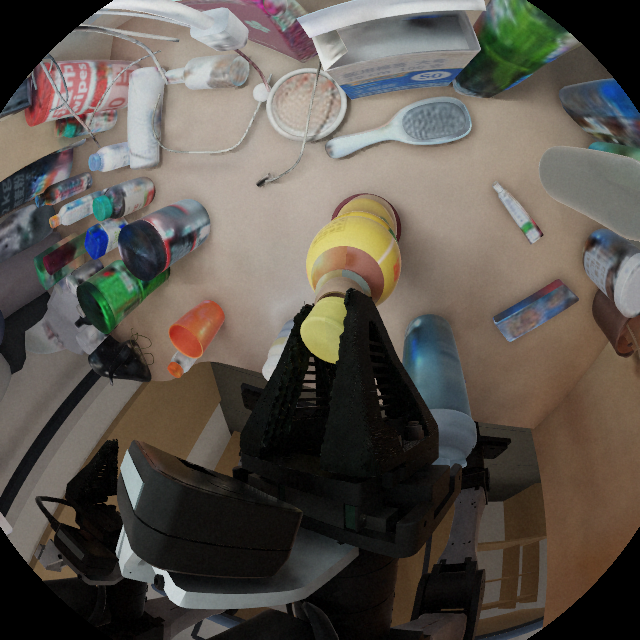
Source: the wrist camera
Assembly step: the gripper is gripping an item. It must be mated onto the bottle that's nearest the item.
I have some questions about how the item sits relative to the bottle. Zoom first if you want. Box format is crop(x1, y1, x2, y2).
crop(300, 260, 410, 370)
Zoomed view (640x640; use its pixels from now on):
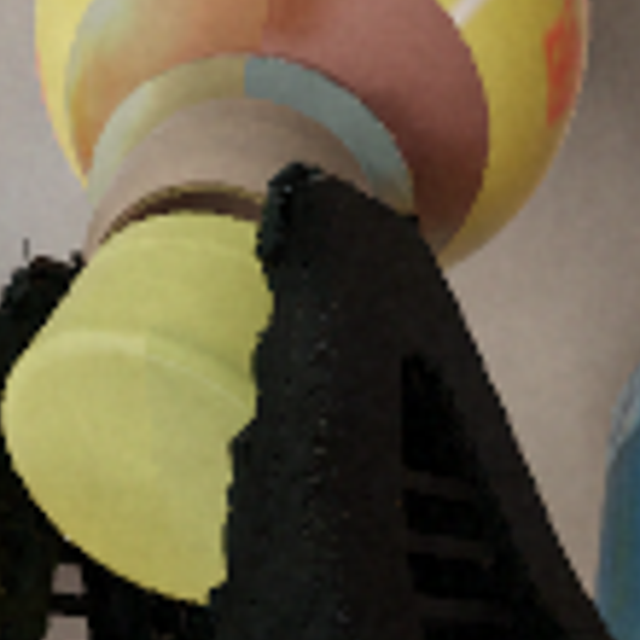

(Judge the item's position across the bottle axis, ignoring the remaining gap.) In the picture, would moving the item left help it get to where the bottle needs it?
Yes

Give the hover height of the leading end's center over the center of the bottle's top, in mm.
5.9 mm

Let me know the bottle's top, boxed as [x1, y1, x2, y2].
[84, 175, 355, 408]

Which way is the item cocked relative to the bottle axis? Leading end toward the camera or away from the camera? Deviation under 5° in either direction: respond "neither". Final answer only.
Toward

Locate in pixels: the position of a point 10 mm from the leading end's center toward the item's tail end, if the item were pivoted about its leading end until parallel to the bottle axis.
(216, 426)

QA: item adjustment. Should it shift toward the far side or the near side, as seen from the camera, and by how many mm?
Near side, 1.2 mm

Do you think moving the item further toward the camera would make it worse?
No

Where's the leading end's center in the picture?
(237, 356)

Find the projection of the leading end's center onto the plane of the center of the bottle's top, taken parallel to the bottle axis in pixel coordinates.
(249, 318)

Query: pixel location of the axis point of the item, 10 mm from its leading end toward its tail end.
(191, 430)

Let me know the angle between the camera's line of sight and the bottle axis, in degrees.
35.3°
